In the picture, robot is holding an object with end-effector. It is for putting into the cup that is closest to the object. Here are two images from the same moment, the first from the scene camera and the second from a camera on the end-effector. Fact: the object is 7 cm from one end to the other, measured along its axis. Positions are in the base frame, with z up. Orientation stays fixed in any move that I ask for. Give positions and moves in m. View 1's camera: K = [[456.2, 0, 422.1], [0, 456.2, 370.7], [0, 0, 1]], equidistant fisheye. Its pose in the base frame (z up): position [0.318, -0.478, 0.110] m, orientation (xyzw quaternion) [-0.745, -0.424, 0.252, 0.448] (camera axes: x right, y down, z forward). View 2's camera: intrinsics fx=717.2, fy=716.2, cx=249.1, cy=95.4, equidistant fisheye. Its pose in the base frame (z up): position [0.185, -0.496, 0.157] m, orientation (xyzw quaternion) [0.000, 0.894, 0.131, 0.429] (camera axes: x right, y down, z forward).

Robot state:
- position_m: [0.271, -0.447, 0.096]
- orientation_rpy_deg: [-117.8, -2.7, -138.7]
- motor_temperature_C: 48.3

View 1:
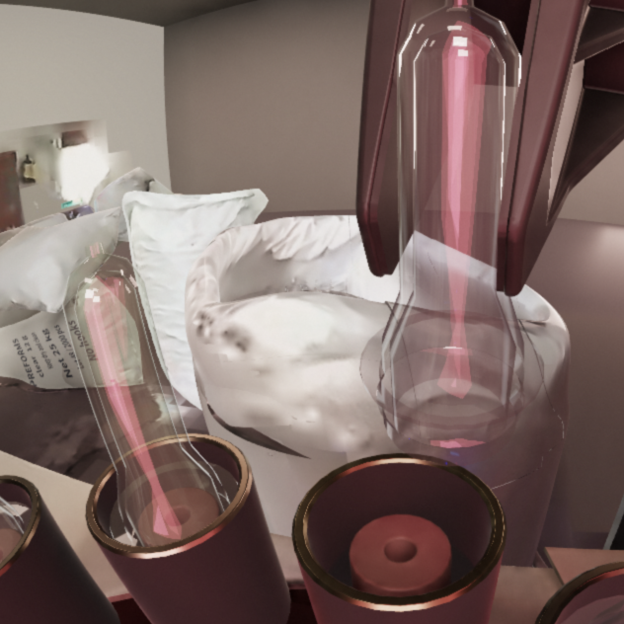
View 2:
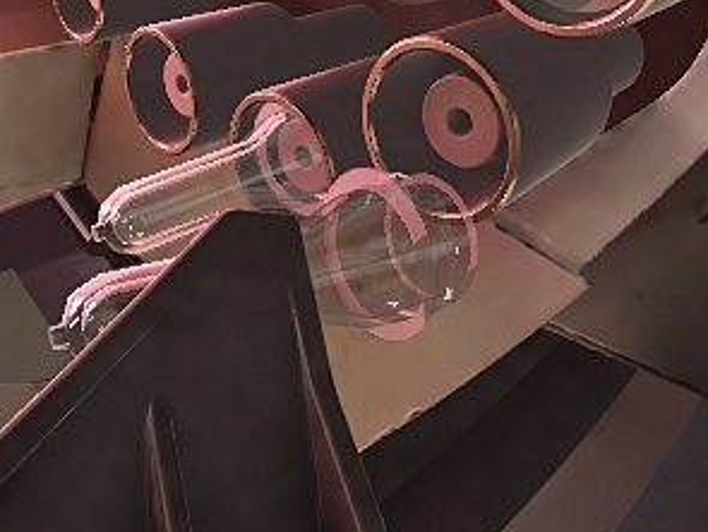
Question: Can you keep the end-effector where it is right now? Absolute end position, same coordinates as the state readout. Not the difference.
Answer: [0.271, -0.447, 0.096]
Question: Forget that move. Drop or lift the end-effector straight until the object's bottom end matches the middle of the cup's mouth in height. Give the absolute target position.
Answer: [0.271, -0.447, 0.083]
